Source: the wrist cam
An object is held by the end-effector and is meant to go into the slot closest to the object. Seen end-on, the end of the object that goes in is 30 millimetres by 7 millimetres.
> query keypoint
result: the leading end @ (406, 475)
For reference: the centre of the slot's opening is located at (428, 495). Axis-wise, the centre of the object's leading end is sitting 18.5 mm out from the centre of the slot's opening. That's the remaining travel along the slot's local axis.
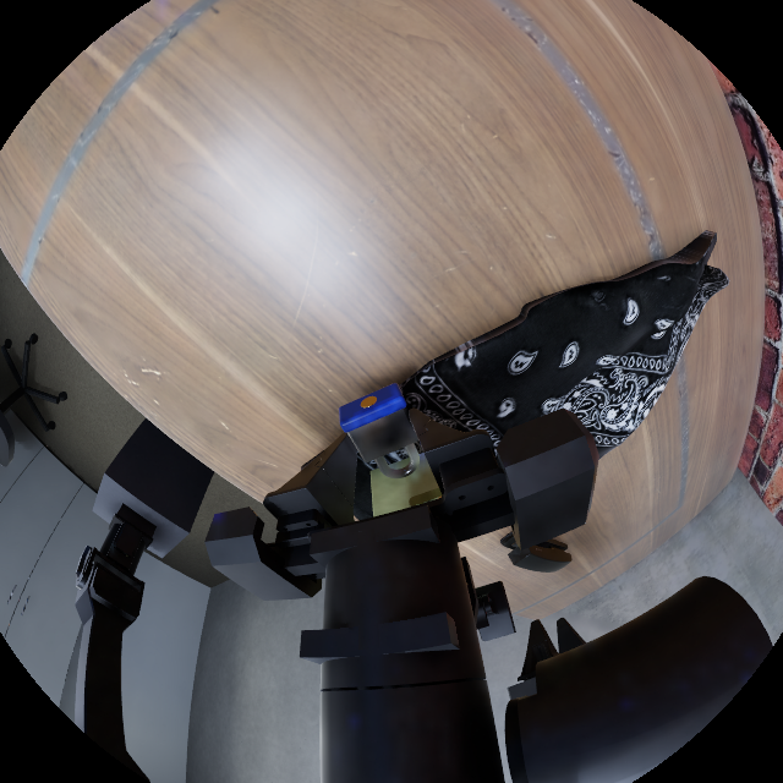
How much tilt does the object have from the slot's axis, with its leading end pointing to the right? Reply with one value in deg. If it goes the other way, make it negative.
-1

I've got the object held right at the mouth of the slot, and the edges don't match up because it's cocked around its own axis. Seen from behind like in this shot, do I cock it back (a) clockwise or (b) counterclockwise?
a

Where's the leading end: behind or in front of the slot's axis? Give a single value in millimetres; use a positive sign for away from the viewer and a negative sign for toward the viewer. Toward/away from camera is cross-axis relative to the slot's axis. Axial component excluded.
12.5

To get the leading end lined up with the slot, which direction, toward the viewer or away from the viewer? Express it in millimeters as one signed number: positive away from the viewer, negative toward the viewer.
-12.5

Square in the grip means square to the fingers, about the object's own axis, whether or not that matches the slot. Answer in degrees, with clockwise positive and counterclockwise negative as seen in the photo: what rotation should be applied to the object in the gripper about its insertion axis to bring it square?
+8°

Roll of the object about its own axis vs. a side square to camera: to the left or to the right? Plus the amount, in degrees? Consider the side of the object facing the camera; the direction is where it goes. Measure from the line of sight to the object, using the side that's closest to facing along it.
6° left
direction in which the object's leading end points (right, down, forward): [0.35, 0.79, 0.49]
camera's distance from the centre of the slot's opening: 24.4 cm
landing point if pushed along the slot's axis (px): (414, 489)
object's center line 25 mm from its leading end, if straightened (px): (394, 453)
